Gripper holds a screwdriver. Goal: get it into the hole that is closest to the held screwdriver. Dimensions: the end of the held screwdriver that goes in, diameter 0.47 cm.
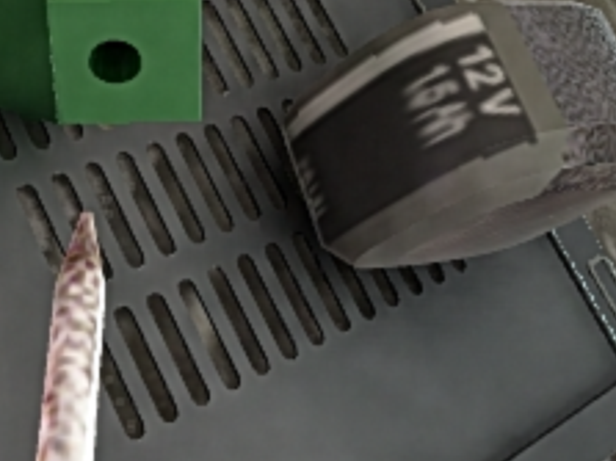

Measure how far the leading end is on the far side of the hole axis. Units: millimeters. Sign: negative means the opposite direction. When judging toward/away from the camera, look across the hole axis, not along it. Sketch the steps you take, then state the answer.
Leading end at (86, 215), hole at (115, 62)
Gap along the axis ≈ 26.7 mm
Pushed straight in, it lands at (99, 64)
Its miss has a component of 3.0 px to the far side
Scale that way ≈ 6.78 px/mm
Offset = 3.0 / 6.78 = 0.4 mm
Answer: 0.4
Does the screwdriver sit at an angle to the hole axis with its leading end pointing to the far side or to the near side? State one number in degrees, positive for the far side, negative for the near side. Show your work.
If it were straight, the screwdriver would be seen about 43° from end-on
It's seen about 49° from end-on
Its tail end leans 49 - 43 = 6° to the far side, so its leading end points to the near side
Answer: -6
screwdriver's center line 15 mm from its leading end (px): (75, 337)
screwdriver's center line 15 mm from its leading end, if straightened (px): (77, 326)
